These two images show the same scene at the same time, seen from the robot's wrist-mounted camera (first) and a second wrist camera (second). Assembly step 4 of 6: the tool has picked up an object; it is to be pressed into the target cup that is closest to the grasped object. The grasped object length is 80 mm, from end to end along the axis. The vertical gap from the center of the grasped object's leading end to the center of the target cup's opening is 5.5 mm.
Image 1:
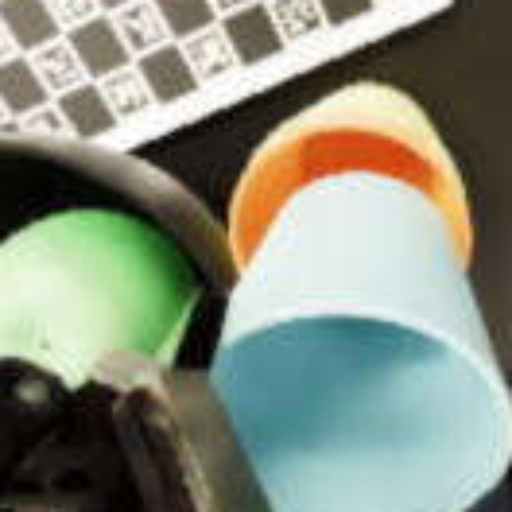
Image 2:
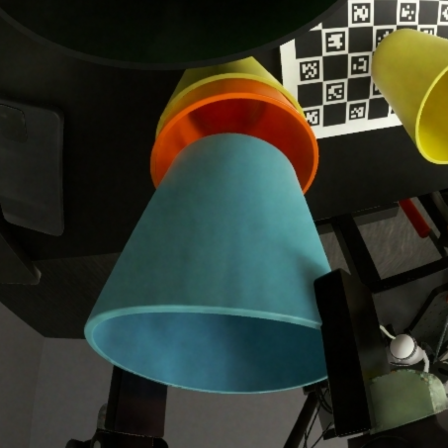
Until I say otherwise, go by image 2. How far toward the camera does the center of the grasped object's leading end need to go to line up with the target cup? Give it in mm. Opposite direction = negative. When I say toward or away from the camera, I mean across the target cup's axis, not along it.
+3.6

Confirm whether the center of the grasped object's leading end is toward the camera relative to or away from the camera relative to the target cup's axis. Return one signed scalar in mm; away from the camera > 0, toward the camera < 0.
+3.6

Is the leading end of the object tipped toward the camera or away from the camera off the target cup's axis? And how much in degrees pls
away, 2°

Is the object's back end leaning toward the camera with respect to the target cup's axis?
yes

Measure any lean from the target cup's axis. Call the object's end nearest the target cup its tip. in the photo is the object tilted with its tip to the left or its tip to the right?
right

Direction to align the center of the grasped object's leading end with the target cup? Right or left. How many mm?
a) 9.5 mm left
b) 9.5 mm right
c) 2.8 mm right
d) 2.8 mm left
c

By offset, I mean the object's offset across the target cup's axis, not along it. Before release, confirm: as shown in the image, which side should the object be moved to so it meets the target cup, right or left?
Right
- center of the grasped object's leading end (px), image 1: [362, 253]
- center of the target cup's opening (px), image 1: [350, 242]
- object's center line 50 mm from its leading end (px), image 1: [353, 356]
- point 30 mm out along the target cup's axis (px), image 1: [340, 284]
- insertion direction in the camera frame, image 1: [0.01, -0.49, 0.87]
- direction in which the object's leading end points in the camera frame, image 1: [-0.02, -0.61, 0.79]
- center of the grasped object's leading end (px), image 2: [232, 186]
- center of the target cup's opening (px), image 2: [236, 171]
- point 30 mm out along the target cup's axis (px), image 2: [243, 220]
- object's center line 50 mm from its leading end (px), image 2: [224, 282]
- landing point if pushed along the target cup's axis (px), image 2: [230, 178]
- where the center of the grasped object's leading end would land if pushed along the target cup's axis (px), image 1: [364, 246]

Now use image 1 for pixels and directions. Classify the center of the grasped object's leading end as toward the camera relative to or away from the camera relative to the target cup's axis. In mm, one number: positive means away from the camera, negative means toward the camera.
+0.3
